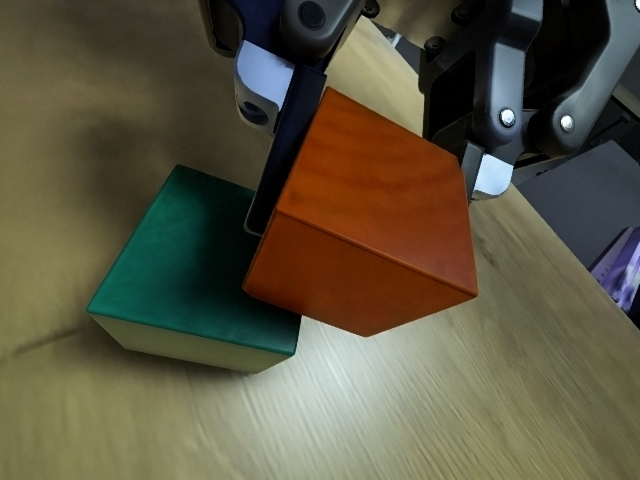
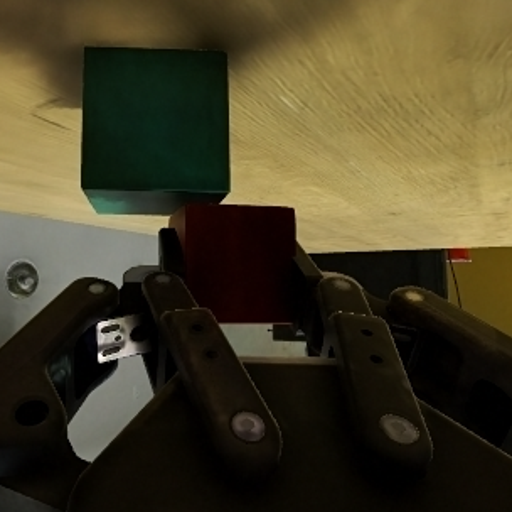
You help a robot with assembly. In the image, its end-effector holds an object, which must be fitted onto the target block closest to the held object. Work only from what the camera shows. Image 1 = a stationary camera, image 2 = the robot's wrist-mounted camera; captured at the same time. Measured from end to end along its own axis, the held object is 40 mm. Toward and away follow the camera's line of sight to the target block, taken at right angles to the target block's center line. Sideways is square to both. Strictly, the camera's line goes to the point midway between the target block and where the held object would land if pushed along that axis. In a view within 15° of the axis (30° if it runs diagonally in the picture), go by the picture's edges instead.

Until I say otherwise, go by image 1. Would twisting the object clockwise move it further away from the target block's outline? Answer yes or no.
Yes

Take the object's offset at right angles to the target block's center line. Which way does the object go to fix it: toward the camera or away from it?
Toward the camera, 10.6 mm.

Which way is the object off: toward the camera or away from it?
Away from the camera, 10.6 mm.

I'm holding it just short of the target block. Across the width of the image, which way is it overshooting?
To the right.

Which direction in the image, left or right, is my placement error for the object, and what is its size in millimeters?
Right, 25.0 mm

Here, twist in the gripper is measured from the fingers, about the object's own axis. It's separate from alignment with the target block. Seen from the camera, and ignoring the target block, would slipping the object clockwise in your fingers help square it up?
No

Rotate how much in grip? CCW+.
+6°

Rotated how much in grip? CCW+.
-6°
